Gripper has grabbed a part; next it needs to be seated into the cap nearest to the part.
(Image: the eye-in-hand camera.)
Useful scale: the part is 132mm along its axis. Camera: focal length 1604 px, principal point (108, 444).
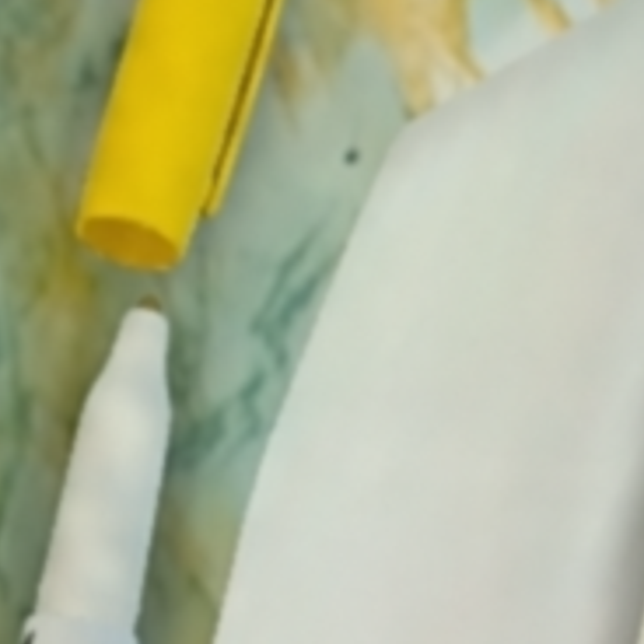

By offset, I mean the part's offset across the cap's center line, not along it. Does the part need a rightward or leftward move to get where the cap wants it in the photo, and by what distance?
Leftward, 3 mm
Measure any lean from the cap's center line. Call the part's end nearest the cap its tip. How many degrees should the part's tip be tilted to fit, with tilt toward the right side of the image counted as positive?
4.3°
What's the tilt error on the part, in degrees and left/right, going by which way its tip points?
4.3° left
